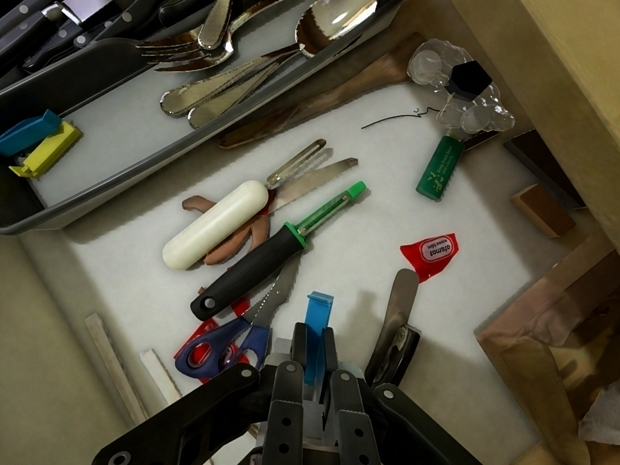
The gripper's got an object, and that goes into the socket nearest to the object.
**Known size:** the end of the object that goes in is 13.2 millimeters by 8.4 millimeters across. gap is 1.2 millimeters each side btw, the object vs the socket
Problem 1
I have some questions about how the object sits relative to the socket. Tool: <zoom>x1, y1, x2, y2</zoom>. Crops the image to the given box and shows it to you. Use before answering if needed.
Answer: <zoom>240, 310, 380, 450</zoom>
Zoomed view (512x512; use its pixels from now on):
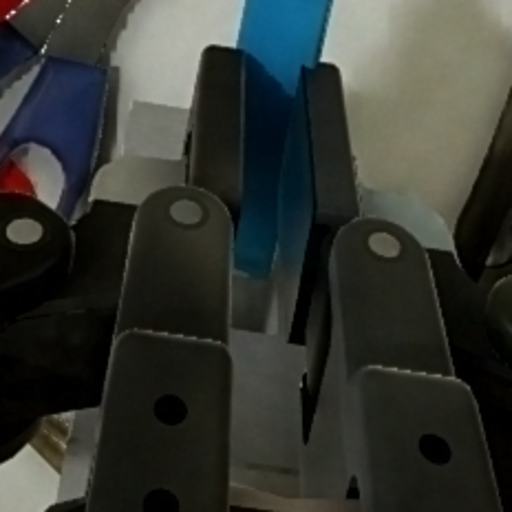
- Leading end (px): [236, 253]
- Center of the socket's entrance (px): [231, 301]
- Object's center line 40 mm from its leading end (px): [280, 43]
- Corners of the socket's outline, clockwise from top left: [188, 268], [277, 281], [277, 335], [183, 321]
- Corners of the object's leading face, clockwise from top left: [206, 225], [278, 249], [268, 282], [193, 256]
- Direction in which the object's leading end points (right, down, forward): [-0.18, 0.96, 0.22]
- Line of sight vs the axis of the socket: 44°
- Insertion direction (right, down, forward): [-0.18, 0.94, 0.29]
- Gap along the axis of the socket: 6.4 mm
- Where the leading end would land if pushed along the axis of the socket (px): [230, 283]
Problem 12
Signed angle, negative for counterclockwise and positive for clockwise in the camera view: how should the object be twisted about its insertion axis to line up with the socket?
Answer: -14°
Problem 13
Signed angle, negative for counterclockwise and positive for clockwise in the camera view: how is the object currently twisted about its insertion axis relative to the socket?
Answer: 14°
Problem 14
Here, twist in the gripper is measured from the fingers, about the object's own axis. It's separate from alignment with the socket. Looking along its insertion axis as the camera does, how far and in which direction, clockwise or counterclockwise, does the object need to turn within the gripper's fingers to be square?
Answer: It needs to turn 14° counterclockwise in the fingers.
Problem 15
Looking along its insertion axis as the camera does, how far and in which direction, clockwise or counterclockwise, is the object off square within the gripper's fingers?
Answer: It's 14° clockwise off square in the fingers.
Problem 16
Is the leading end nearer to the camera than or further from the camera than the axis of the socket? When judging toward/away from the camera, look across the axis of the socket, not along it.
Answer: Further
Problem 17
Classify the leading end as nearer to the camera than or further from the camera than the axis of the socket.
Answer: Further
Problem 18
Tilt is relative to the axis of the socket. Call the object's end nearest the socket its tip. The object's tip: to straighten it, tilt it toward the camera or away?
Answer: Away, by 4°.
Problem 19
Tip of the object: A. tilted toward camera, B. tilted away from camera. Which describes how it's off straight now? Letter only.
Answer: A
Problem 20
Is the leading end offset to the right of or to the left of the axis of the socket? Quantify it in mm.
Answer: Left, 0.9 mm
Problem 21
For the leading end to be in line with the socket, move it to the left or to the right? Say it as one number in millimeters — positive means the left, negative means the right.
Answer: -0.9
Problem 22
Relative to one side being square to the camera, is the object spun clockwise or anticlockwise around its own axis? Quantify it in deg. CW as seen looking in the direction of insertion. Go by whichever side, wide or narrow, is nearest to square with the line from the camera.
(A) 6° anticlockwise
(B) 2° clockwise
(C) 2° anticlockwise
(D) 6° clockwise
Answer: D
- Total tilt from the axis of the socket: 4°
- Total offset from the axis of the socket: 3.7 mm
